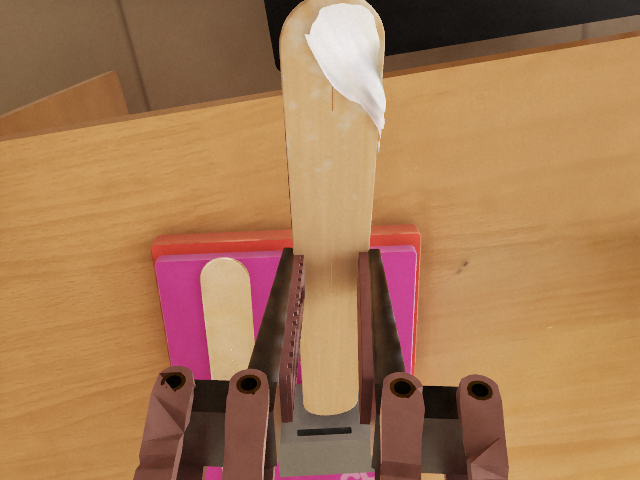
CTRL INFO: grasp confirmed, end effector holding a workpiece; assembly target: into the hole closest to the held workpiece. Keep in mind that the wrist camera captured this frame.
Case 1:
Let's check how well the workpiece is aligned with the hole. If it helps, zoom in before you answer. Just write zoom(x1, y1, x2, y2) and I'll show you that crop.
zoom(230, 240, 470, 480)
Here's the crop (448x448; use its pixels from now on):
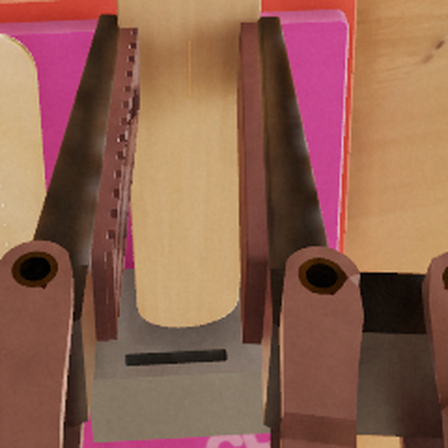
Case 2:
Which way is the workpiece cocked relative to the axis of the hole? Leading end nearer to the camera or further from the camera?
further
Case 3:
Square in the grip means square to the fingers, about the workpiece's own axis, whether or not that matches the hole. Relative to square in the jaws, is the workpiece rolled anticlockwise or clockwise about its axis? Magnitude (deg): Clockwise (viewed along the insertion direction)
7.6° anticlockwise
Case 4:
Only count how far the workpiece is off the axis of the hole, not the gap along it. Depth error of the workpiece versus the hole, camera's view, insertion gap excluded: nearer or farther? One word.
farther
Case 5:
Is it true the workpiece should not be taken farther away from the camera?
Yes
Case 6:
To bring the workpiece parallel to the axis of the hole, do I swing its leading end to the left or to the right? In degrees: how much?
0.2° right
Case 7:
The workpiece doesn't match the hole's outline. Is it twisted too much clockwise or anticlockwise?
anticlockwise
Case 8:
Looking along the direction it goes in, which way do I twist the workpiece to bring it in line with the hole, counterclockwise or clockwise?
Twist it 2.3° clockwise.
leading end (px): [187, 324]
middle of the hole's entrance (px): [176, 357]
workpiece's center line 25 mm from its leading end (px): [188, 277]
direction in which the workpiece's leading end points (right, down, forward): [0.00, 0.69, 0.72]
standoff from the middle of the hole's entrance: 13.9 mm
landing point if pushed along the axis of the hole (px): [187, 351]
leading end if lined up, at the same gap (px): [176, 330]
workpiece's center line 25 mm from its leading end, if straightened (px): [187, 270]
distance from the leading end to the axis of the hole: 3.5 mm
